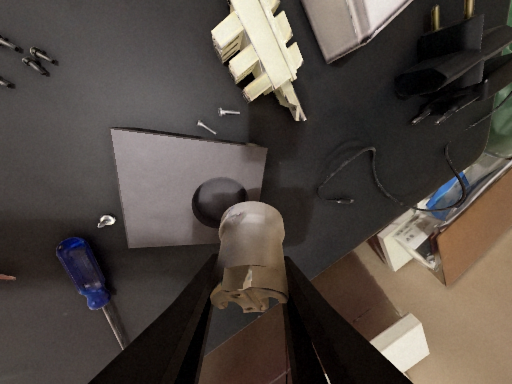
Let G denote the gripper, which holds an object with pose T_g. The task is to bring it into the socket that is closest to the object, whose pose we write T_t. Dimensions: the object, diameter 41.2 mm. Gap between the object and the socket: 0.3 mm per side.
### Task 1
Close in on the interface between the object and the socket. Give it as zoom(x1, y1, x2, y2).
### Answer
zoom(130, 90, 360, 320)
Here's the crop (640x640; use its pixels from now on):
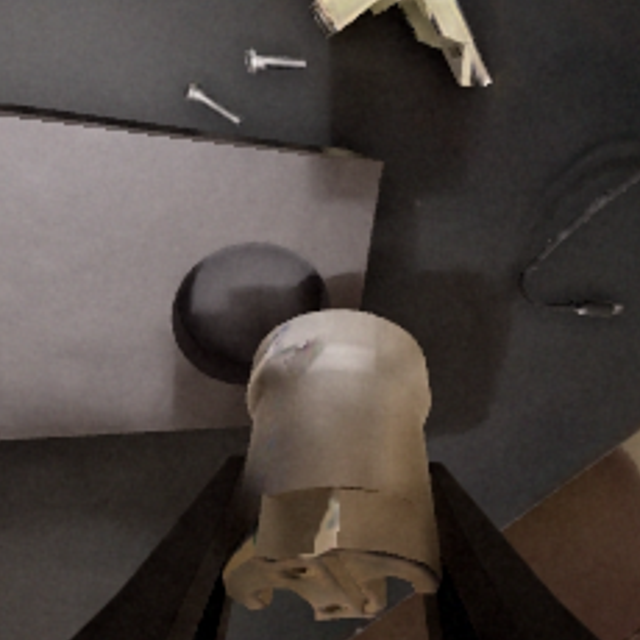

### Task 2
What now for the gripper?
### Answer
Tilt the object's tail end 18 degrees right and 14 degrees toward the camera, pivoting on its leading end. Shift the object 16 mm left and 10 mm toward the camera. Then push it straight in.

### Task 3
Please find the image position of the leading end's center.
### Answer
[339, 371]

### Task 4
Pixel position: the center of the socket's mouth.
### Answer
[254, 318]

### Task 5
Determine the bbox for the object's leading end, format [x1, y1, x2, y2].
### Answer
[254, 306, 424, 421]

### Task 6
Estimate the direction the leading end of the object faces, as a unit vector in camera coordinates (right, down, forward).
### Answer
[0.00, -0.62, 0.78]

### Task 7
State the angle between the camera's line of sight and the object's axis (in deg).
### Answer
50 degrees

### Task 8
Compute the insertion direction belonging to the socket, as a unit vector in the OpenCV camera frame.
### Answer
[-0.26, -0.36, 0.89]

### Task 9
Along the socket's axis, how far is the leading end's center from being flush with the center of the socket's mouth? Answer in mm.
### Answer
20 mm

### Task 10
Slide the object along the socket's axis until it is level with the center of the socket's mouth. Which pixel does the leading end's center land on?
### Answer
[322, 331]

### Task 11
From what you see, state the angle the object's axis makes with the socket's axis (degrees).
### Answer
22 degrees
